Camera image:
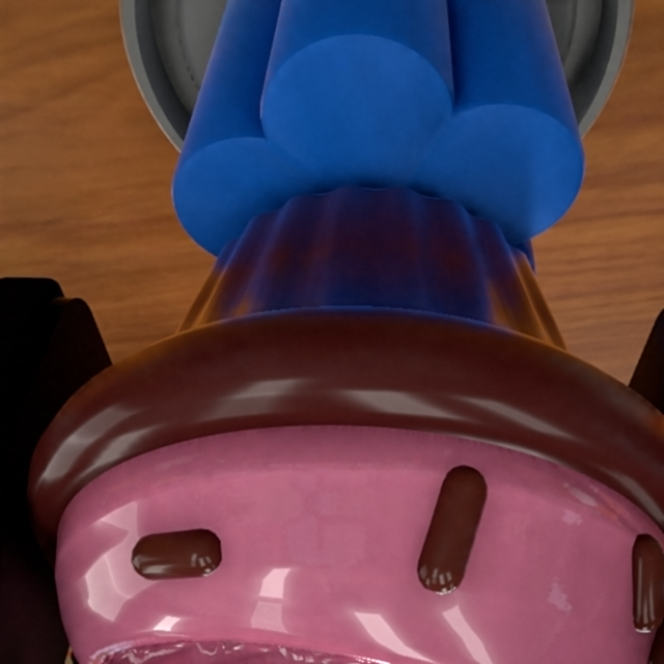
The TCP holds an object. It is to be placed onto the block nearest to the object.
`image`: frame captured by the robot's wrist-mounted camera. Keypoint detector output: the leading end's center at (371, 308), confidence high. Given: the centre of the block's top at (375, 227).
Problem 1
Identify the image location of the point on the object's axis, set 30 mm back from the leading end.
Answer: (358, 596)

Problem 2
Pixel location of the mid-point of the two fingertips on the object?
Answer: (368, 339)

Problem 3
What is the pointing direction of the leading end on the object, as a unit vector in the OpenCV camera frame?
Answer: [0.07, -0.76, 0.65]

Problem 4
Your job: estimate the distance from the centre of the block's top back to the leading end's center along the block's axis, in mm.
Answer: 2 mm

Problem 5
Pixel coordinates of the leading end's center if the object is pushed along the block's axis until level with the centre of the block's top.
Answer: (371, 295)

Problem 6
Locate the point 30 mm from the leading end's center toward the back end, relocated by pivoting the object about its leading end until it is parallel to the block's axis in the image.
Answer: (361, 595)

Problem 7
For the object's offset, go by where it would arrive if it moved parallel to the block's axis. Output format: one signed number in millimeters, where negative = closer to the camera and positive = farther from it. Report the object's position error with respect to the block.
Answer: 9

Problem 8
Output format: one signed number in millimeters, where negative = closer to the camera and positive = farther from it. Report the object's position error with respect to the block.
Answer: 9
